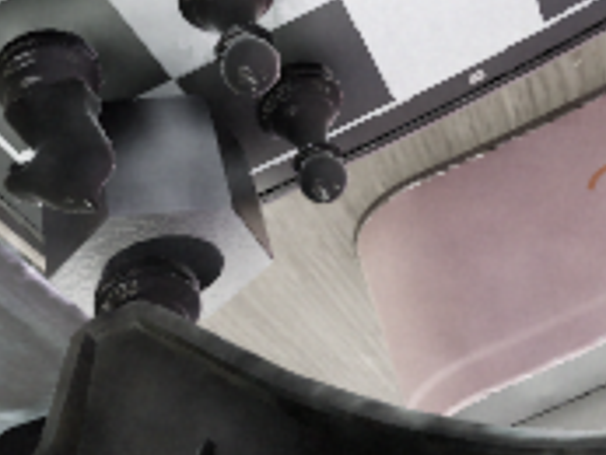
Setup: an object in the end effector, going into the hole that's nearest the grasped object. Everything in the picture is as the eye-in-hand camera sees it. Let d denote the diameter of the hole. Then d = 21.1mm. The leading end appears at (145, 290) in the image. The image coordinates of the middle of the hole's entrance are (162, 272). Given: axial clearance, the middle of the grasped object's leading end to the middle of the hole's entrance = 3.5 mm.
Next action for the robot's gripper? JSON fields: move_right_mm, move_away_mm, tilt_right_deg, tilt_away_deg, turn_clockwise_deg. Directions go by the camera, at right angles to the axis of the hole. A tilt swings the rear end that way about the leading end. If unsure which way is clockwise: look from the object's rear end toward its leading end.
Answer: {"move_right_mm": 3.3, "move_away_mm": 0.7, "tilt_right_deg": 2, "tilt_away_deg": 11, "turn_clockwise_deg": 0}
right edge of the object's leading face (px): (197, 282)
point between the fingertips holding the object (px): (192, 346)
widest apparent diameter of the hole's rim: 125 px
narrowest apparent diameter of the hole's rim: 68 px
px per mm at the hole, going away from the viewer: 3.2
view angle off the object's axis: 47°
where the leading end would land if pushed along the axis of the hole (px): (143, 273)
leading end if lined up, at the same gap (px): (165, 289)
